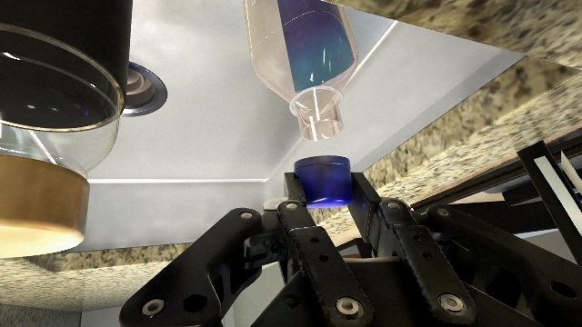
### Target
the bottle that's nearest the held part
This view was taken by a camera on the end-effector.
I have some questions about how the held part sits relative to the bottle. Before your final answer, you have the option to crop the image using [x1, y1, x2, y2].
[240, 110, 370, 240]
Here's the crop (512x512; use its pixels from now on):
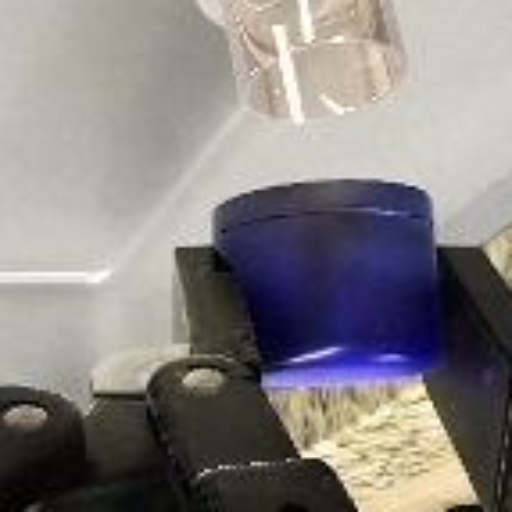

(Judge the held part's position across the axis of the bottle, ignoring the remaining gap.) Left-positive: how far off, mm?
4.3 mm

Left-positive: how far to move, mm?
-4.3 mm

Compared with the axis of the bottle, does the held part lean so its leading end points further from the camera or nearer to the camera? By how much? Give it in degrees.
8 degrees nearer

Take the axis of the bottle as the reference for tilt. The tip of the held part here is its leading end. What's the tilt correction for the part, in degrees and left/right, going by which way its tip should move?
8° left

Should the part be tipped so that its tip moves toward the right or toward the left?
Its tip should move toward the left.

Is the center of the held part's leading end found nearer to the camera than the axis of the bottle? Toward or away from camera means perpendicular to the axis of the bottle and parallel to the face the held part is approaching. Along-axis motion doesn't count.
Yes

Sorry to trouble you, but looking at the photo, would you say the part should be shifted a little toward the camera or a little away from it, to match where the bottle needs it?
away
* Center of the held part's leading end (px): [320, 208]
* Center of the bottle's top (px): [323, 82]
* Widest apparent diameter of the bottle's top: 171 px
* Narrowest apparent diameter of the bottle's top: 81 px
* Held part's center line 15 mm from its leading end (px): [328, 314]
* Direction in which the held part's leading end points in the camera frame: [-0.04, -0.97, 0.24]
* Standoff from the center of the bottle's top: 20.5 mm
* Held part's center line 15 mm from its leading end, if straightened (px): [342, 309]
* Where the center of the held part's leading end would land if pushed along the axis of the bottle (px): [293, 80]
